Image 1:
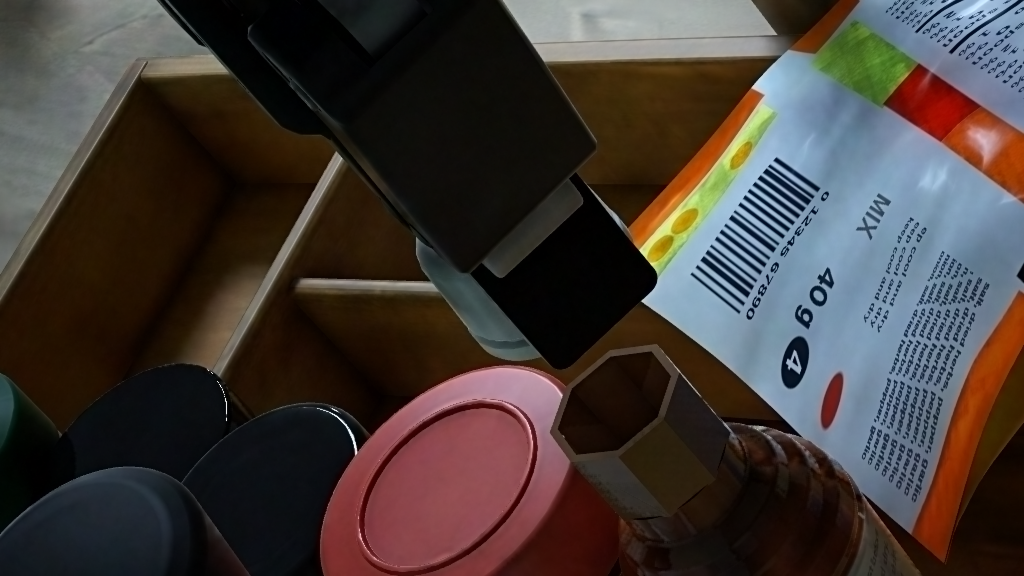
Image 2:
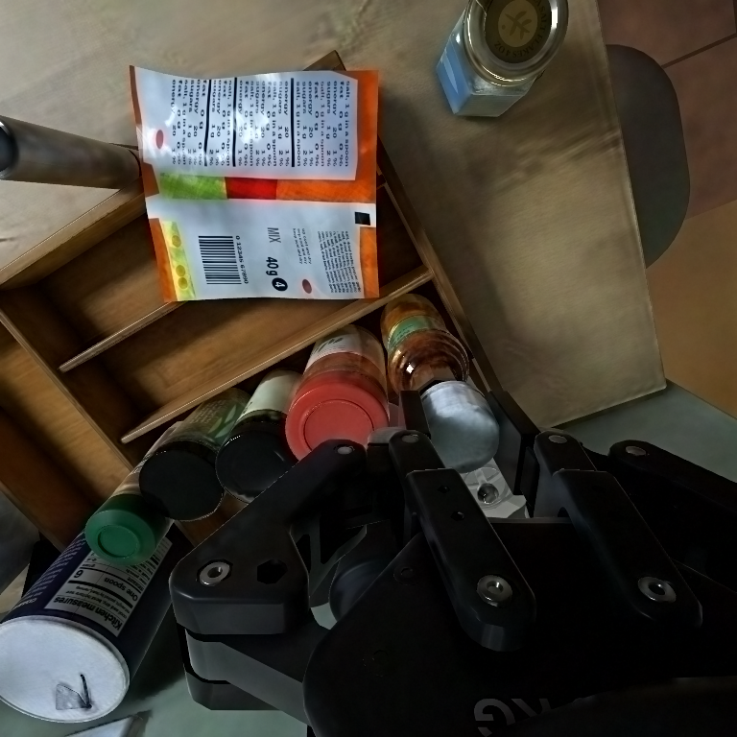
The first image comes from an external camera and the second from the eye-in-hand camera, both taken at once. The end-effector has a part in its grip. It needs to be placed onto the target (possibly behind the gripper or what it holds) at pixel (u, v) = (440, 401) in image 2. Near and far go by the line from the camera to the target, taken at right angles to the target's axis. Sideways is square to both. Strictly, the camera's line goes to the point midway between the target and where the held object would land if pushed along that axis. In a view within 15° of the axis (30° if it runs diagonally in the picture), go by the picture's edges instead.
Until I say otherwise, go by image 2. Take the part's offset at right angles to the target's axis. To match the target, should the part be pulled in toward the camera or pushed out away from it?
Pushed out
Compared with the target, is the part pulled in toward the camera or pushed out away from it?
Pulled in
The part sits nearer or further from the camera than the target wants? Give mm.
Nearer, 4.6 mm.
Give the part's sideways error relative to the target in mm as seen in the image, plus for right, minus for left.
+1.7 mm
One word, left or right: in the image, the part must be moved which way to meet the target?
left
